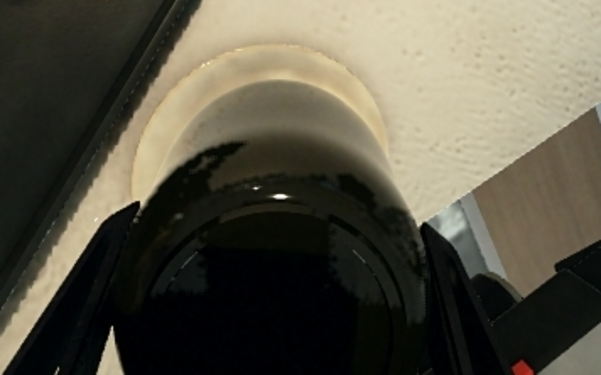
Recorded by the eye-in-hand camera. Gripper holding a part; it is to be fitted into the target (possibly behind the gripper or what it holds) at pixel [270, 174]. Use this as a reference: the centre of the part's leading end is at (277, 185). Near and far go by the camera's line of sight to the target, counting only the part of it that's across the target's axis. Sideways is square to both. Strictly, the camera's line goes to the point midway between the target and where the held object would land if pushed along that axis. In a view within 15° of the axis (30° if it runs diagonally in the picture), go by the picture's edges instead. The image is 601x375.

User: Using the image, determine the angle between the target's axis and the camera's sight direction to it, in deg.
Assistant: 26
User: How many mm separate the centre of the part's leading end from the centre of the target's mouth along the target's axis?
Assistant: 14 mm
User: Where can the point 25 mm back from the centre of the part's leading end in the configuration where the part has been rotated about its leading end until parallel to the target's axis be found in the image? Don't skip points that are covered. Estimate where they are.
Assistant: (293, 214)
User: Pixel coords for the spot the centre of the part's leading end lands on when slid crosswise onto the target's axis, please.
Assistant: (278, 188)
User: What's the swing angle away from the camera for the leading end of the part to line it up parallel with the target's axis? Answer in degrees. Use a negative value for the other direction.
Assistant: -11
